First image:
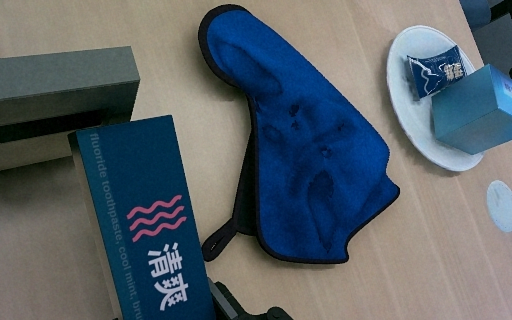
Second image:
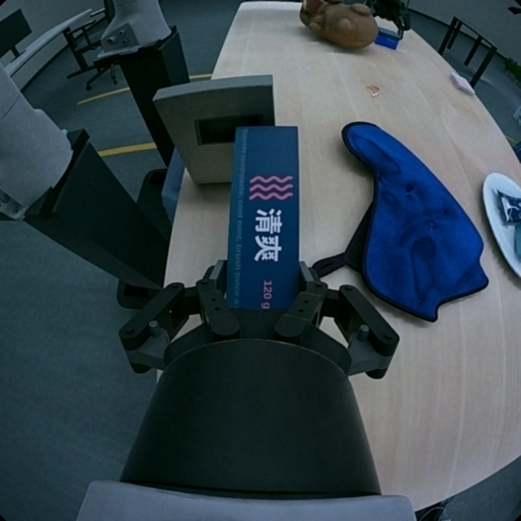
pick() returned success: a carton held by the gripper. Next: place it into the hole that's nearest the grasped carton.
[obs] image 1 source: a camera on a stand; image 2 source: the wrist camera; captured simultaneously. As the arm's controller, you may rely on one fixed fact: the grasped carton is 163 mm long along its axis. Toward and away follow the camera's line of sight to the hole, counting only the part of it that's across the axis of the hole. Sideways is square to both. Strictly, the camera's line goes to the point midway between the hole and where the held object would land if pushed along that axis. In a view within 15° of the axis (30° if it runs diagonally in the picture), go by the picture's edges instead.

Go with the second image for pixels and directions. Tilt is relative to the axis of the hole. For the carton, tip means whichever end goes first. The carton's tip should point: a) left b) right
b
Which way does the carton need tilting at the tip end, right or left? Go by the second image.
Right
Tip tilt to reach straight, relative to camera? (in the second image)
14° away from the camera.
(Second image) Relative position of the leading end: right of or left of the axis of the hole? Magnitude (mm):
right, 34 mm
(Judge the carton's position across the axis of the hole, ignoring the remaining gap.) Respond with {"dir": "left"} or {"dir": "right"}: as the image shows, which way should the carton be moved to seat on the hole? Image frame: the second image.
{"dir": "left"}
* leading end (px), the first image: (119,124)
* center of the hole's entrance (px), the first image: (52,126)
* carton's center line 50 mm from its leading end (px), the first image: (139,205)
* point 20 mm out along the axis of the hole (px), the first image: (62,161)
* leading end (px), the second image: (265,134)
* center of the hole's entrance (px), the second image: (228,130)
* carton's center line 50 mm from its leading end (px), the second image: (263,184)
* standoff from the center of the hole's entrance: 5 mm
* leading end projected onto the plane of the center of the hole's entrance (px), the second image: (265,131)
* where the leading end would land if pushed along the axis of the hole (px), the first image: (117,116)
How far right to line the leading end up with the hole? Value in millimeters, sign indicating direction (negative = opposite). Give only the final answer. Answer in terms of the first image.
-33
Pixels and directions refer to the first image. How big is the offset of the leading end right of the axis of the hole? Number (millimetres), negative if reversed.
+33
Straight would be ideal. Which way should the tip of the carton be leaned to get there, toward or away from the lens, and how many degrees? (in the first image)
Away from the lens, 14°
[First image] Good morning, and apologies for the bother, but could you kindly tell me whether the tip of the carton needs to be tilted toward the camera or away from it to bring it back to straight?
Away
